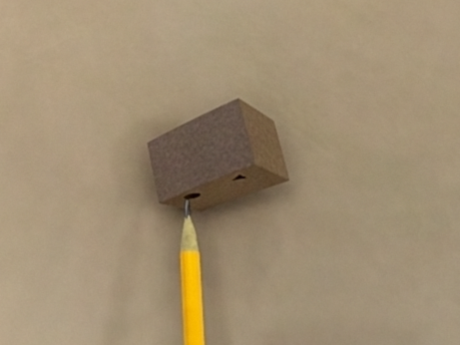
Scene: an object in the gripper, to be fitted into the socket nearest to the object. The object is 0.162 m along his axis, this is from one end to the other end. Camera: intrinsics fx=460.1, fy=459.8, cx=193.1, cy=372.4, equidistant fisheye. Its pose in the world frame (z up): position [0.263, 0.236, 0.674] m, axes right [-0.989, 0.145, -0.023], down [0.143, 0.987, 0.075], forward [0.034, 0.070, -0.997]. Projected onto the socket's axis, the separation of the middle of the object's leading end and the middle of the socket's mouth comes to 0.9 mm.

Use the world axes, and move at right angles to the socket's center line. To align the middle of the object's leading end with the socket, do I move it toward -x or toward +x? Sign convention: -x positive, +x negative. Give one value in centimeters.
0.24

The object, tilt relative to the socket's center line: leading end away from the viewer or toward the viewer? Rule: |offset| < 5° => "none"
away

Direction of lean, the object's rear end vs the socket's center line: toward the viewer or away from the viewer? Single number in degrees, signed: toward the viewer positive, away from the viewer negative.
15

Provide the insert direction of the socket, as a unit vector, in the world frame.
[0.05, -1.00, 0.00]

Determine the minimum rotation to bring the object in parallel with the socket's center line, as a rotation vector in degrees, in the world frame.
[-14, -1, 8]

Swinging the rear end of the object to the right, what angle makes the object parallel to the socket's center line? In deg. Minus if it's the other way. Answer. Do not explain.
7

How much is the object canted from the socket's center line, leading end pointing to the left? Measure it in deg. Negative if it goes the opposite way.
-7

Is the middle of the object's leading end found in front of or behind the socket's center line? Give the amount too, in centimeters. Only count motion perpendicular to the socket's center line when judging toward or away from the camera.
in front, 0.03 cm
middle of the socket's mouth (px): (192, 196)
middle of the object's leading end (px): (186, 199)
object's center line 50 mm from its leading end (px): (192, 311)
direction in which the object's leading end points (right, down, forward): [-0.05, -0.98, 0.18]
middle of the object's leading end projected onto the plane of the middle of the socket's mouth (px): (186, 197)
